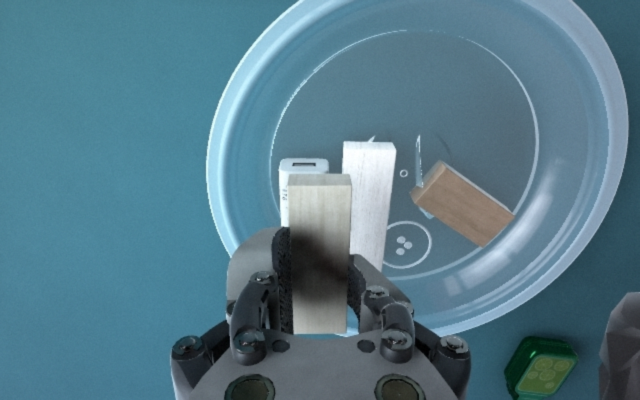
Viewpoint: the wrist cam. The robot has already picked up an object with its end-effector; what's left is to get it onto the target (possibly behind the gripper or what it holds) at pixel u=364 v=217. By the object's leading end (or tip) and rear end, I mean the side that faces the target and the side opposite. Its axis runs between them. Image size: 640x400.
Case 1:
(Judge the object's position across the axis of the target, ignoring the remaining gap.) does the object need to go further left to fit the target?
no

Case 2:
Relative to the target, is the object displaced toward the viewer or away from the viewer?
Toward the viewer

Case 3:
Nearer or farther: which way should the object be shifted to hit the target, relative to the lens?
Farther
